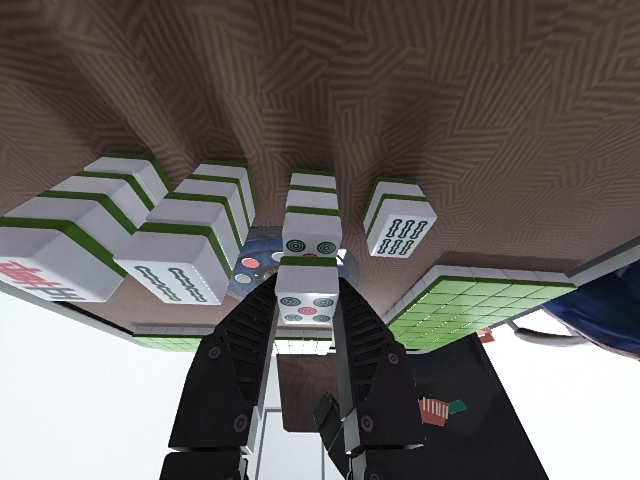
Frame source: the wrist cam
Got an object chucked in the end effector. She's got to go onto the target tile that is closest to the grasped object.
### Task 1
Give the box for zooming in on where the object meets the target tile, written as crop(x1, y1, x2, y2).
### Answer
crop(250, 200, 380, 330)
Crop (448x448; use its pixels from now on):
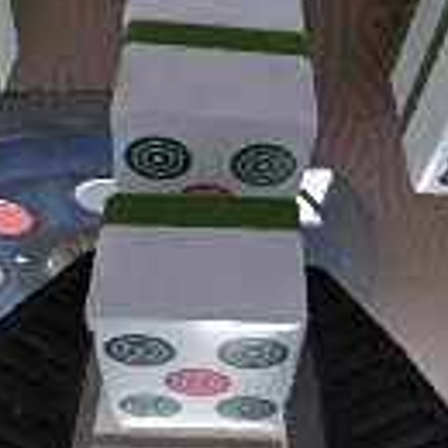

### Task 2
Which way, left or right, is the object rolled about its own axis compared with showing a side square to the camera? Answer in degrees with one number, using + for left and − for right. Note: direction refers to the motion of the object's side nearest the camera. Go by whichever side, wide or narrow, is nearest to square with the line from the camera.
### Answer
+2

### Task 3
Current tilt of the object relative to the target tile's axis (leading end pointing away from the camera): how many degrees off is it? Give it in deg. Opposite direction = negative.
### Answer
+1

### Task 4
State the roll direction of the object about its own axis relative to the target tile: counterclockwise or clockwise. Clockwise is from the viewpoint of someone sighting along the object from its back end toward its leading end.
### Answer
Counterclockwise

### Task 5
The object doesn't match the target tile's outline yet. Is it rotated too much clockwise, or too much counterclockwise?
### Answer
It's rotated too much counterclockwise.

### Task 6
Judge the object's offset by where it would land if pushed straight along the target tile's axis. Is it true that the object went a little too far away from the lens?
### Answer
Yes

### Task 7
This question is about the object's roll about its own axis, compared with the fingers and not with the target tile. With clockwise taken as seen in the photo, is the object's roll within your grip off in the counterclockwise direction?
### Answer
Yes
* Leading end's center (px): (204, 264)
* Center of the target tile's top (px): (206, 203)
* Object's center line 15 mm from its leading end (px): (200, 331)
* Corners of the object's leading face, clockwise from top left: (104, 188), (301, 194), (280, 322), (129, 318)
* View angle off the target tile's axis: 54°
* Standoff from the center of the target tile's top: 4.1 mm
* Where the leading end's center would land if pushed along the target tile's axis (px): (205, 247)
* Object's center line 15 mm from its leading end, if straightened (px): (201, 332)
